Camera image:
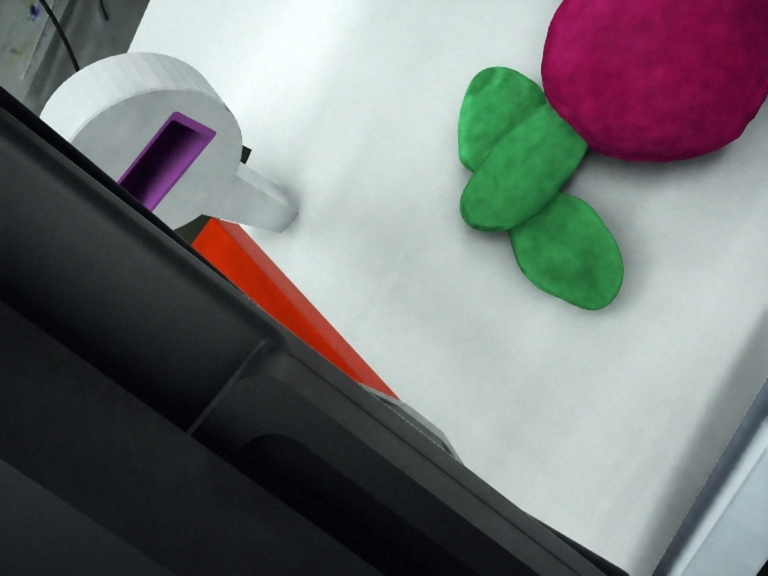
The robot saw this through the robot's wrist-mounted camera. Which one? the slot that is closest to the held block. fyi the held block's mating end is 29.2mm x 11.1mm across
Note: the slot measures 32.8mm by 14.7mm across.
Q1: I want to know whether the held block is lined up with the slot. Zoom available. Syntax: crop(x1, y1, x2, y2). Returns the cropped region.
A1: crop(0, 20, 280, 300)
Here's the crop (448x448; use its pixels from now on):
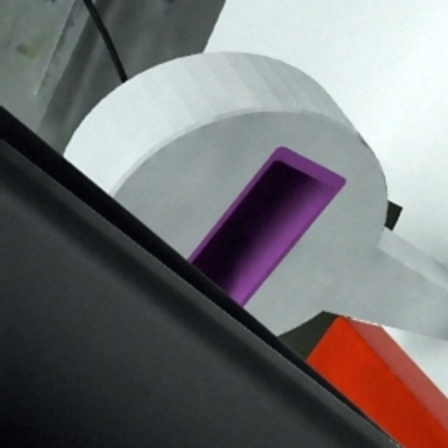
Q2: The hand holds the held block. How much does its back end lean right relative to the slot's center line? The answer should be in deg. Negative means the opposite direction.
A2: 7
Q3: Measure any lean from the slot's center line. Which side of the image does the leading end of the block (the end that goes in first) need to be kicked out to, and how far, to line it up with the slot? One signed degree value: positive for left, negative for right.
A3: -7°
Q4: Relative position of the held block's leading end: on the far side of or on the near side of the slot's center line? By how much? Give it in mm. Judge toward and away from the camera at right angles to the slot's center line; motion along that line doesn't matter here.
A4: 4 mm to the near side
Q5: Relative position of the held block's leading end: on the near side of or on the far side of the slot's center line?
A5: Near side
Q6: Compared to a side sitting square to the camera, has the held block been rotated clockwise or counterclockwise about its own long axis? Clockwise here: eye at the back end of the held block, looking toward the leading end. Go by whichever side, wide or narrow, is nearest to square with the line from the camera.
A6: Counterclockwise
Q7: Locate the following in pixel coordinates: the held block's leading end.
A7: (309, 387)
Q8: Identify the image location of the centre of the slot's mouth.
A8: (251, 240)
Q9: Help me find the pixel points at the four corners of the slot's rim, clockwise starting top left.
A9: (275, 157), (335, 188), (230, 315), (165, 294)
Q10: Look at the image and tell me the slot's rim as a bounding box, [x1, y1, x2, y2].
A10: [165, 157, 335, 315]
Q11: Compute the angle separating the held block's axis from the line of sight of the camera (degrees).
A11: 56
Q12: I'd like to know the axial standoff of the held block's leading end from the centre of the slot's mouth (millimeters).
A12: 38
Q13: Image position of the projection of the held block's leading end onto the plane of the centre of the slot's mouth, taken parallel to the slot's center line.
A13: (217, 241)
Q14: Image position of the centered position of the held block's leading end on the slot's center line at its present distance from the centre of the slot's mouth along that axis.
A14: (344, 383)
